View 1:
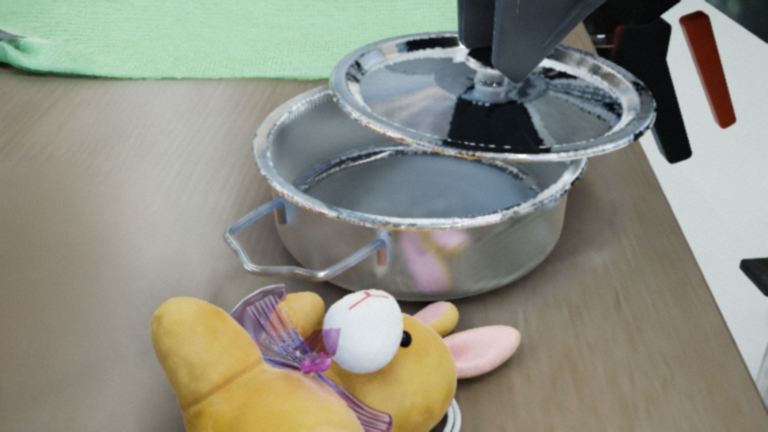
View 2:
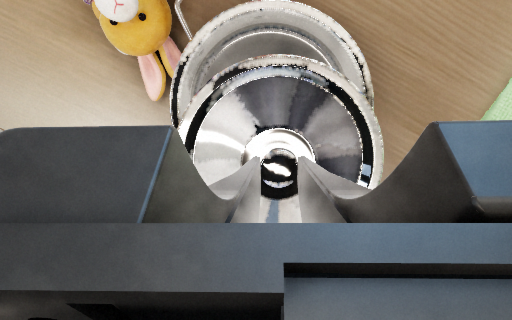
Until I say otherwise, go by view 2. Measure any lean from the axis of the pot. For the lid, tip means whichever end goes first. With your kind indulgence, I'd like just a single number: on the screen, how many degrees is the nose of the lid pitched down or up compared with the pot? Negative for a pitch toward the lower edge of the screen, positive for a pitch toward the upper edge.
+3.5°
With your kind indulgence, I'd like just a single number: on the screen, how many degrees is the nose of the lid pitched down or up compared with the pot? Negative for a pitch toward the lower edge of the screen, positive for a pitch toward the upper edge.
+3.5°
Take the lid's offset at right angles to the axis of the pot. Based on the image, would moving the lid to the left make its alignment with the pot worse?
No
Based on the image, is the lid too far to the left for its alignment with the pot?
No
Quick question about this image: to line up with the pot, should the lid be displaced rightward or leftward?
It should be displaced leftward.
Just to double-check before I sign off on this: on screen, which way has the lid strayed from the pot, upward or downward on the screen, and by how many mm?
Downward, 25.3 mm
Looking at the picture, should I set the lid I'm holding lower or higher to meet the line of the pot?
higher
